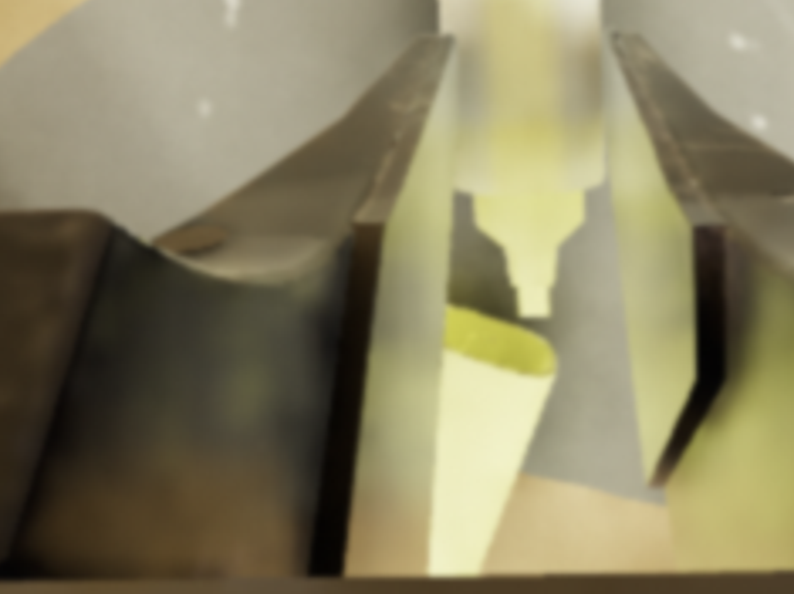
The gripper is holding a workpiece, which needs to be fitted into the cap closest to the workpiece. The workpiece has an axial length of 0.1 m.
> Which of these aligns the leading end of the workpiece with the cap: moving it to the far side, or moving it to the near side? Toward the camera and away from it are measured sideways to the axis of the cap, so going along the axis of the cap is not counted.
Far side

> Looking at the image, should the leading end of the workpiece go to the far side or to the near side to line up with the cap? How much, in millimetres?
9.5 mm to the far side

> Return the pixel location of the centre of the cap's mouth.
(490, 339)

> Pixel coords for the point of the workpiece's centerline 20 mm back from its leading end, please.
(528, 193)

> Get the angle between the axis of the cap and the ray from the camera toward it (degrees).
62

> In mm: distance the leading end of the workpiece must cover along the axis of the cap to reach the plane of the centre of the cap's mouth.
11.7 mm

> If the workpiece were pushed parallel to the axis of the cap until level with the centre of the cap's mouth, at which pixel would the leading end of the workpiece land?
(510, 380)

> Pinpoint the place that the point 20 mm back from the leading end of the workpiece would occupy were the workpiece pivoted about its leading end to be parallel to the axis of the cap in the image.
(576, 199)

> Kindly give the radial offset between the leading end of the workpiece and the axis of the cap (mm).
10.9
